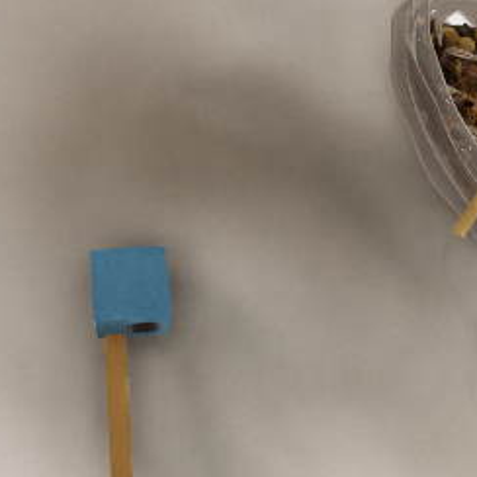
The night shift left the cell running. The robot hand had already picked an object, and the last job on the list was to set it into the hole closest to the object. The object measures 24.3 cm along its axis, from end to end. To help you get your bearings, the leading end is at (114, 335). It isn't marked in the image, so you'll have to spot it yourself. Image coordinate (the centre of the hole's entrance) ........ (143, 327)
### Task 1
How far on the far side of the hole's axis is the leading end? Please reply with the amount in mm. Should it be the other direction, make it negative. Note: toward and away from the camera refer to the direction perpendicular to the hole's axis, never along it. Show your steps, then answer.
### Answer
Leading end at (114, 335), hole at (143, 327)
Gap along the axis ≈ 1.0 mm
Pushed straight in, it lands at (114, 332)
Its miss has a component of 2.9 px away from the camera
Scale that way ≈ 0.96 px/mm
Offset = 2.9 / 0.96 = 3.0 mm
Answer: 3.0

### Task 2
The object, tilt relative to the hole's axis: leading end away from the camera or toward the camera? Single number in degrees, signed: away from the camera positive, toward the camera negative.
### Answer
-3

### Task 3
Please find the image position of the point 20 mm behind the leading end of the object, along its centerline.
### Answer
(118, 396)

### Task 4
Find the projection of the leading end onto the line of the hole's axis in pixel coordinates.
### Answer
(143, 330)
